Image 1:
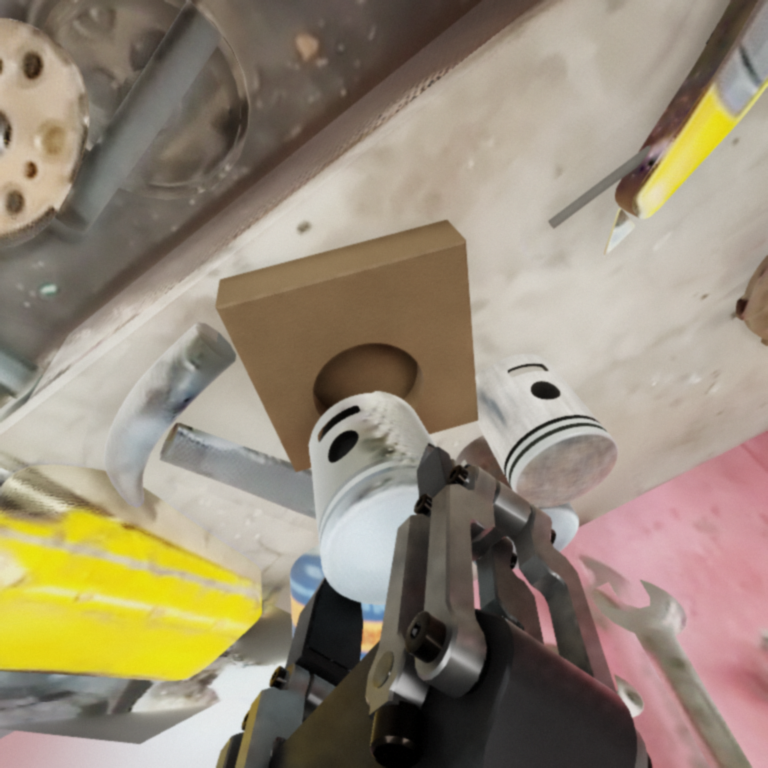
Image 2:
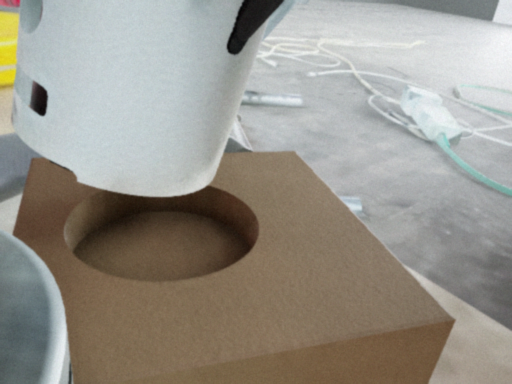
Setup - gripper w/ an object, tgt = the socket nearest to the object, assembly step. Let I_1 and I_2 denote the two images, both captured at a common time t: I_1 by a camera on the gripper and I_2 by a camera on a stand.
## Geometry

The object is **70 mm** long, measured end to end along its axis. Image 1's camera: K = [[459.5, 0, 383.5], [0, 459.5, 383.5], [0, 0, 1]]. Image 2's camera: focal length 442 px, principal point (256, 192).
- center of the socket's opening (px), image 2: (166, 221)
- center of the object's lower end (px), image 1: (367, 442)
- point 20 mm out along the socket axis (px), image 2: (167, 163)
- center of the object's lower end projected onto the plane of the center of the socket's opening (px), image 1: (360, 412)
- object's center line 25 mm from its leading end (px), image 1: (377, 474)
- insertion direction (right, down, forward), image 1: [-0.20, -0.61, 0.77]
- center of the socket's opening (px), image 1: (370, 392)
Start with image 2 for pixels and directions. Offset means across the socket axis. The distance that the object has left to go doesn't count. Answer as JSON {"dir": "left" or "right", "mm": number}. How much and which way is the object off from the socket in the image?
{"dir": "left", "mm": 13}
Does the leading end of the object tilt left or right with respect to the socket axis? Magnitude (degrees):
11.5° left
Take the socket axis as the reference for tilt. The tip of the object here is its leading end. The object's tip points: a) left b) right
a
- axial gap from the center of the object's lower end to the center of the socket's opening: 22 mm
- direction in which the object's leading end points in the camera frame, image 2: [-0.31, 0.84, 0.44]
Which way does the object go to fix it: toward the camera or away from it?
Toward the camera, 7 mm.
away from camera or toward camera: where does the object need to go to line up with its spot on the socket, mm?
toward camera, 7 mm
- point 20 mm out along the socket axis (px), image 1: (377, 418)
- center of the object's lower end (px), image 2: (122, 146)
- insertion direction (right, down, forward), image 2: [-0.11, 0.88, 0.47]
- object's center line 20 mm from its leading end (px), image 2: (135, 81)
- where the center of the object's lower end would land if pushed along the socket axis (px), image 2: (124, 211)
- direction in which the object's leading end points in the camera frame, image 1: [-0.21, -0.44, 0.87]
